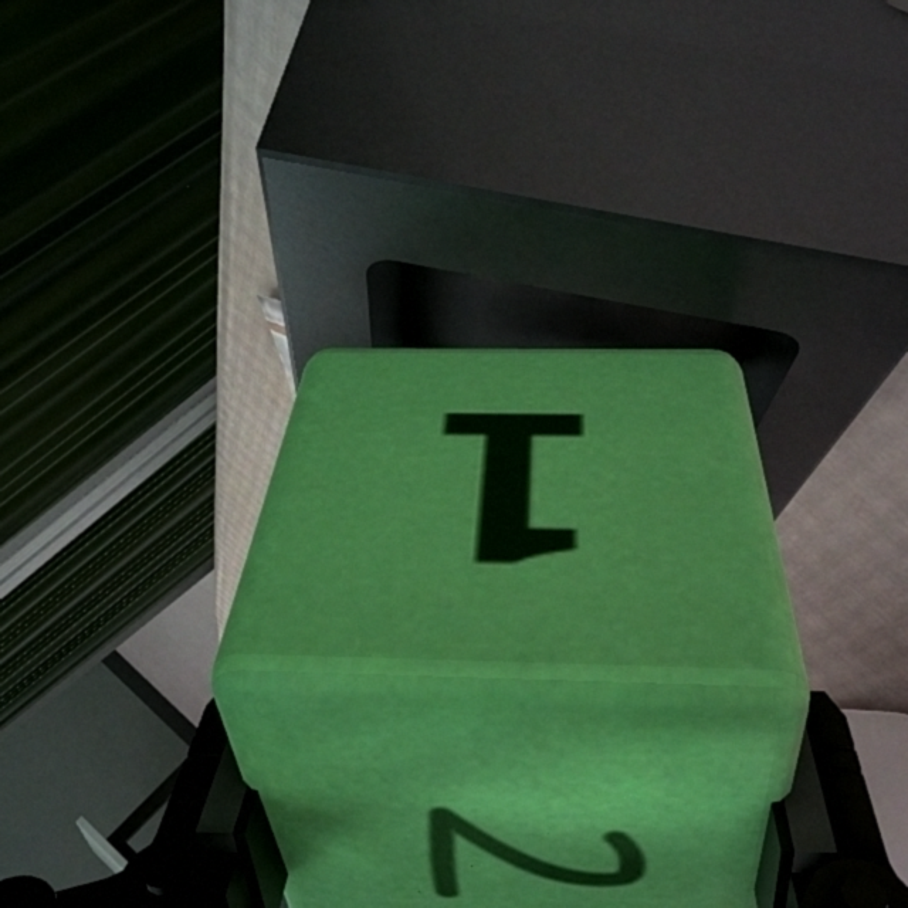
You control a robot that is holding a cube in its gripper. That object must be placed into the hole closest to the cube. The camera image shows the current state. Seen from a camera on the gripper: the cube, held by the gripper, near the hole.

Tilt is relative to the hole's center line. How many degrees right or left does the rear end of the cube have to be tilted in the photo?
6° left.
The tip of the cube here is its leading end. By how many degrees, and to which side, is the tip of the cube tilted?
6° to the left
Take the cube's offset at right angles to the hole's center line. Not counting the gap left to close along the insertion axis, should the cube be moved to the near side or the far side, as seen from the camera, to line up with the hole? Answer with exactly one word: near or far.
near
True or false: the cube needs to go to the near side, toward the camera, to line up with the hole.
True
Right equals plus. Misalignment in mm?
-3.4 mm
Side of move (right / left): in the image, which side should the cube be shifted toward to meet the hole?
Right
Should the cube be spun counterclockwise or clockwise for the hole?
Clockwise
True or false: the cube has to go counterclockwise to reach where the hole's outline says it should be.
False.
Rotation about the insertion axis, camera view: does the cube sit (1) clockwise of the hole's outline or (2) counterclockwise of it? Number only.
2
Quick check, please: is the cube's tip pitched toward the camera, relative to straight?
No
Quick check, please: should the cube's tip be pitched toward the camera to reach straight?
Yes
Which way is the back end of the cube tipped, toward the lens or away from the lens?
Toward the lens
